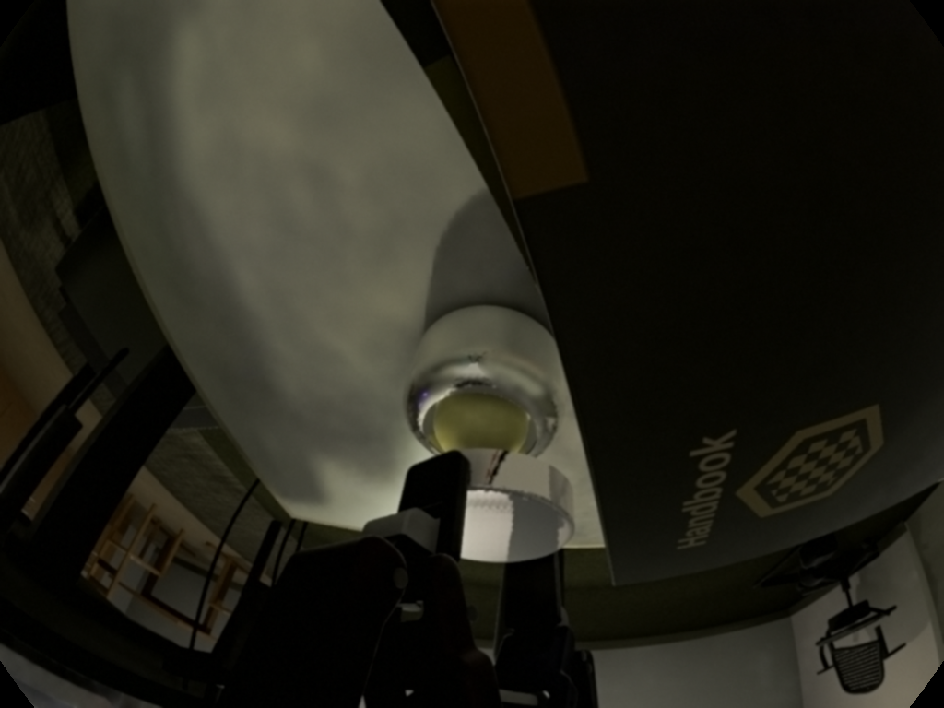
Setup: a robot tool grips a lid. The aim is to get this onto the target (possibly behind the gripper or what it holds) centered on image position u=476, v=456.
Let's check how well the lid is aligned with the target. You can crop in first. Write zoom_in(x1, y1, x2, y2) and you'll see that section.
zoom_in(350, 330, 620, 600)
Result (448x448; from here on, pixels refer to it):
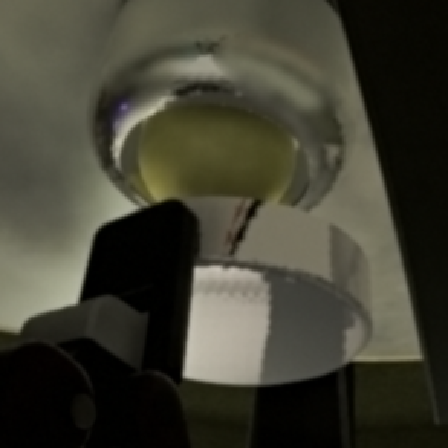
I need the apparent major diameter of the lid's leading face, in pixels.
273 px
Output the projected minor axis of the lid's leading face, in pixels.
138 px
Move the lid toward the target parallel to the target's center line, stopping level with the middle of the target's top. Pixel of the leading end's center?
(239, 213)
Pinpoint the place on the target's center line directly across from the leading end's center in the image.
(198, 274)
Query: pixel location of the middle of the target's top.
(208, 209)
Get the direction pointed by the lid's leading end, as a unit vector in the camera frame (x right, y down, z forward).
[0.12, -0.62, 0.78]
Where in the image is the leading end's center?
(232, 278)
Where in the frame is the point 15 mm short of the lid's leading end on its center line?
(226, 336)
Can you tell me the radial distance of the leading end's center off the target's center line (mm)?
8 mm
